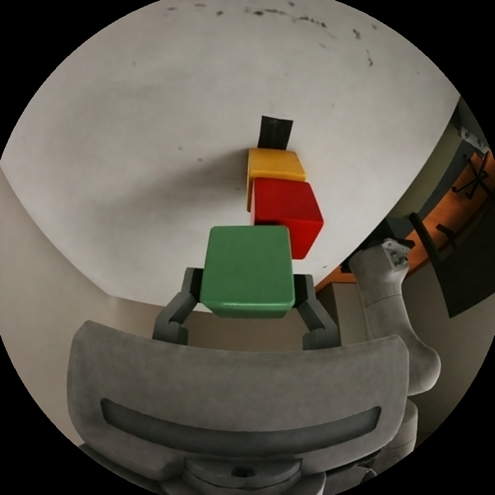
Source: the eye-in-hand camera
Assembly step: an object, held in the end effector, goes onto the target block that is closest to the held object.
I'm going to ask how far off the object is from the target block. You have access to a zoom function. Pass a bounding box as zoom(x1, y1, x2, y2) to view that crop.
zoom(140, 150, 370, 380)
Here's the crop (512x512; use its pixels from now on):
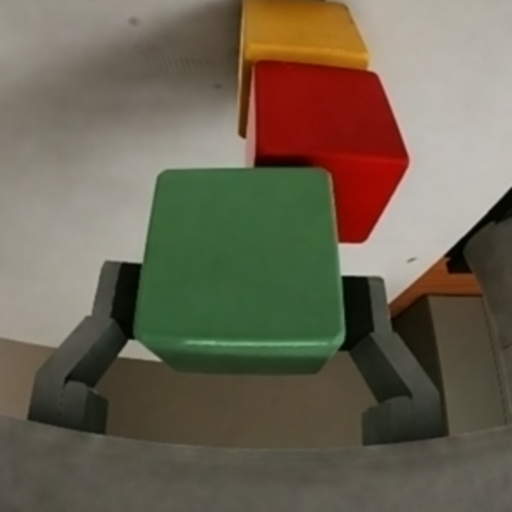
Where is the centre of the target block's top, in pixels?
(321, 206)
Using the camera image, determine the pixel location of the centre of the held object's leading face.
(246, 211)
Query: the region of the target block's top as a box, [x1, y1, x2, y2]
[243, 150, 413, 245]
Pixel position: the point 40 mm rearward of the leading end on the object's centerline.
(242, 336)
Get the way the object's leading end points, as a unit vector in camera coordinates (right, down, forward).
[0.03, -0.86, 0.51]
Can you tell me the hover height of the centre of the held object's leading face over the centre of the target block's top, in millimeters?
2 mm
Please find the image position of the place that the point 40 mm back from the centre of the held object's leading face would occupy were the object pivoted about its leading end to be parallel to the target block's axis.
(245, 333)
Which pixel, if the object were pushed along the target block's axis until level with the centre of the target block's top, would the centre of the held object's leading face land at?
(246, 205)
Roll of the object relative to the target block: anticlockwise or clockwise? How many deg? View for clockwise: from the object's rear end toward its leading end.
Anticlockwise, 6°
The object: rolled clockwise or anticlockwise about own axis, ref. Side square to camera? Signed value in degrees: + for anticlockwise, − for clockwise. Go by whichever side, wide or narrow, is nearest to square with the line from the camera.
3
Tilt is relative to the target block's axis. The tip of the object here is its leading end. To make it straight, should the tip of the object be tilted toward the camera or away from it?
The tip should be tilted 4° away from the camera.
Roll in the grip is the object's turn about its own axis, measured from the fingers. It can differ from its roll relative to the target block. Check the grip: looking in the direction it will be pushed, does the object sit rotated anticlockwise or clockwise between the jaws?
It sits rotated anticlockwise between the jaws.
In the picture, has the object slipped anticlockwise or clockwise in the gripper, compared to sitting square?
anticlockwise
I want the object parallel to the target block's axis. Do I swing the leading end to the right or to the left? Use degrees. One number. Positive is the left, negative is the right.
2
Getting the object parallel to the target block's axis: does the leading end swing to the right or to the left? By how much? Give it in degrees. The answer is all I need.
Left, 2°
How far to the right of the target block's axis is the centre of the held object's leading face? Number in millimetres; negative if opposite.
-24
